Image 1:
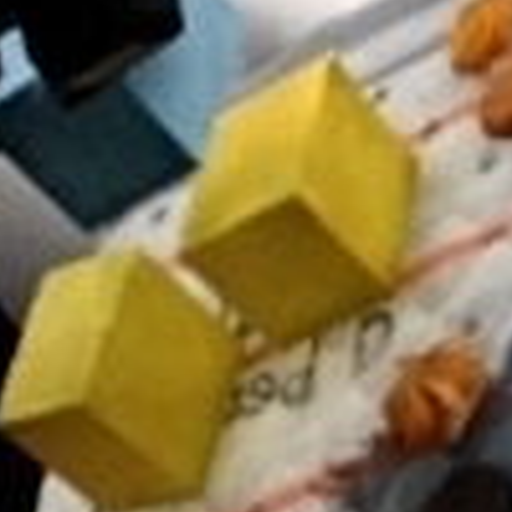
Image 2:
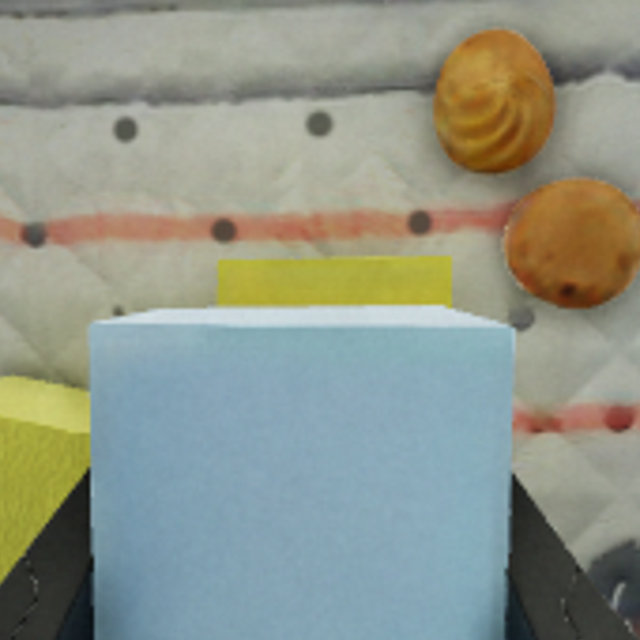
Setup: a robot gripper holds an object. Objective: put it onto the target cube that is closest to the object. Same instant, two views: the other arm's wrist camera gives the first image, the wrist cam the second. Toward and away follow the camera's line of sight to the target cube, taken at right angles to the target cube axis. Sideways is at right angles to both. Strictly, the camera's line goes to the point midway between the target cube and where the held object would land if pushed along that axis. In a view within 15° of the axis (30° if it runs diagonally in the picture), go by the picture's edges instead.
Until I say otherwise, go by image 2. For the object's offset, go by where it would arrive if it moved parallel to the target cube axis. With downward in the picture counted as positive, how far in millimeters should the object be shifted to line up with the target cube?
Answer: -12.5 mm

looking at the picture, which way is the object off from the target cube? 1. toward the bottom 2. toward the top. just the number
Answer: 1

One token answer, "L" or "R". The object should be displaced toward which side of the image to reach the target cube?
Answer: R

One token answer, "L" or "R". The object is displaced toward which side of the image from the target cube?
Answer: L

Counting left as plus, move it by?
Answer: -8.1 mm
